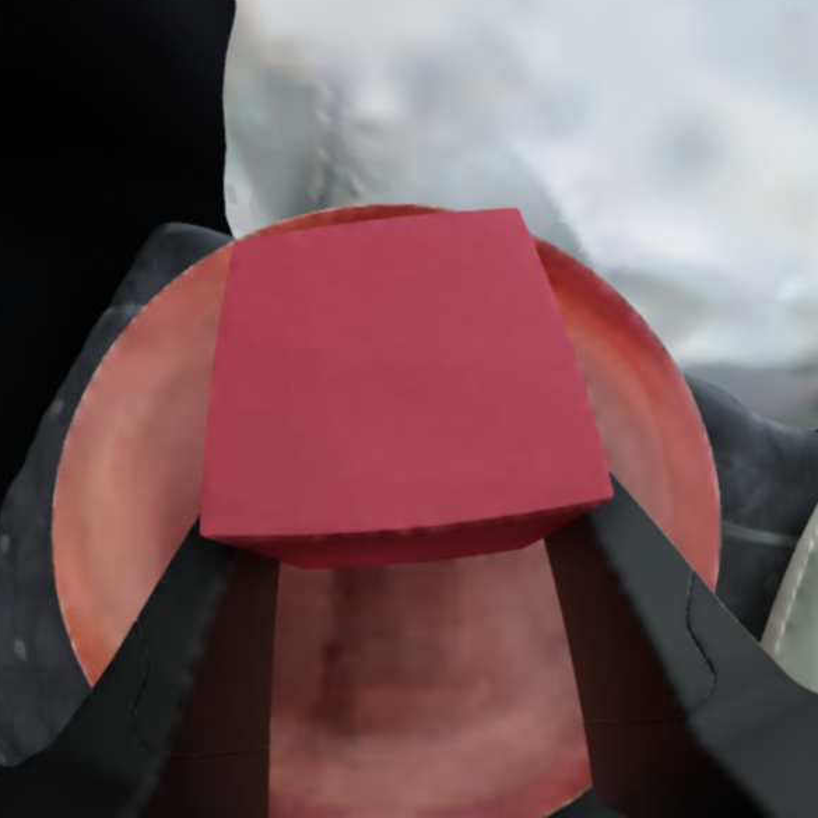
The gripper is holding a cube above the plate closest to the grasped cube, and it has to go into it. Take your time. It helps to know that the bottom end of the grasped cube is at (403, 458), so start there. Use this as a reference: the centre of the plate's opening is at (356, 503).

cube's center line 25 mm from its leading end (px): (398, 417)

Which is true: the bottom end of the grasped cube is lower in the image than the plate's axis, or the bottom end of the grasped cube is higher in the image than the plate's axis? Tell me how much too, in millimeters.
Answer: higher, 10.0 mm

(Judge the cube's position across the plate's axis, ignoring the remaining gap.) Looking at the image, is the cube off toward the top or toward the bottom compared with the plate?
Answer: It's off toward the top of the image.
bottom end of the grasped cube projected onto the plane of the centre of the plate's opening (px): (404, 462)

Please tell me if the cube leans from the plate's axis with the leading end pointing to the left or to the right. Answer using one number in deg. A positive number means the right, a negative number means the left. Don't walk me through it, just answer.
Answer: 0

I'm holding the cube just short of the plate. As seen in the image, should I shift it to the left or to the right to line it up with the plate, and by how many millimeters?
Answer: To the left, 11.6 mm

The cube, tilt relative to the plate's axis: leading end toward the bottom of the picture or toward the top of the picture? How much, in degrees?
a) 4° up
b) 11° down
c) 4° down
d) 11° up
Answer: c
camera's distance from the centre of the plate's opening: 10.7 cm
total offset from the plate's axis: 15.3 mm
